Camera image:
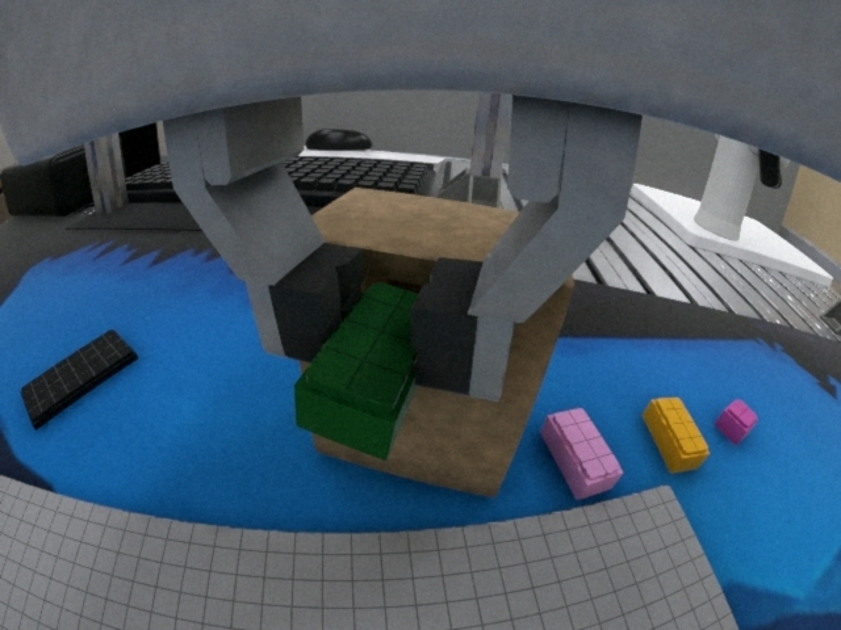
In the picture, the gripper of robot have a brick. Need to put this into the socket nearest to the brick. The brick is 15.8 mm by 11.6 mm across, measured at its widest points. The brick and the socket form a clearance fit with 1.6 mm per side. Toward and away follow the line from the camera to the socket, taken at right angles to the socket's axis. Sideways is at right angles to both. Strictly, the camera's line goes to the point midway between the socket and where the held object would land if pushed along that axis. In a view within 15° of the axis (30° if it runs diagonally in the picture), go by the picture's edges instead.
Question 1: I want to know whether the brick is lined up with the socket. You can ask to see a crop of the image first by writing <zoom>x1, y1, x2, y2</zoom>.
<zoom>320, 210, 610, 500</zoom>
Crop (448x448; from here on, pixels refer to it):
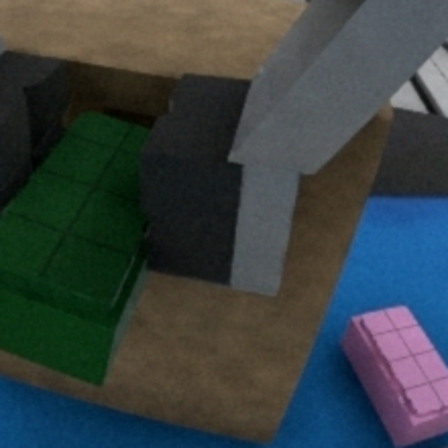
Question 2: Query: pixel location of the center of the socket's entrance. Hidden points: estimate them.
(125, 156)
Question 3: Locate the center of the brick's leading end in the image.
(129, 154)
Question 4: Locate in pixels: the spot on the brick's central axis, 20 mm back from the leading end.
(75, 249)
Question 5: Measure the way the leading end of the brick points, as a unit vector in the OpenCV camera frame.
[0.26, -0.52, 0.81]
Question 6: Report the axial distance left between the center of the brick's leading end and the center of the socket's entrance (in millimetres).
3.2
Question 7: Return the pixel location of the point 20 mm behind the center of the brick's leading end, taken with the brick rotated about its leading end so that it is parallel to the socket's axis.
(78, 249)
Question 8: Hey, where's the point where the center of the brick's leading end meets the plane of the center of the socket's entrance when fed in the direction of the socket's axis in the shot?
(136, 142)
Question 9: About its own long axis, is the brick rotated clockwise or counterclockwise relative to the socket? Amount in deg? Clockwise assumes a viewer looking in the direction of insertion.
7 degrees clockwise
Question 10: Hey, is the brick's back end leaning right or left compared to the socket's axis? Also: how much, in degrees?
1 degree left
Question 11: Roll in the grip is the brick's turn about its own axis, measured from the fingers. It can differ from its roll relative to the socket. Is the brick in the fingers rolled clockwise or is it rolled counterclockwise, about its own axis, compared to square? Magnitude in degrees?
11 degrees clockwise
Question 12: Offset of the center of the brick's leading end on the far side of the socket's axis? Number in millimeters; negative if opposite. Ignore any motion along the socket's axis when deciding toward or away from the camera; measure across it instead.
-3.1
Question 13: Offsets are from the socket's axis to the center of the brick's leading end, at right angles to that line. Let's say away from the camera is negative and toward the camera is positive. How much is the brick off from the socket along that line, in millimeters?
+3.1 mm
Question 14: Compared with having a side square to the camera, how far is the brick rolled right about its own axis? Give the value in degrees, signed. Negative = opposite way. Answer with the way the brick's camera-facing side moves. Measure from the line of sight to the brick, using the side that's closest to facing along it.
-15
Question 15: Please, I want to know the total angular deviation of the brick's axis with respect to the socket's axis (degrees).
1
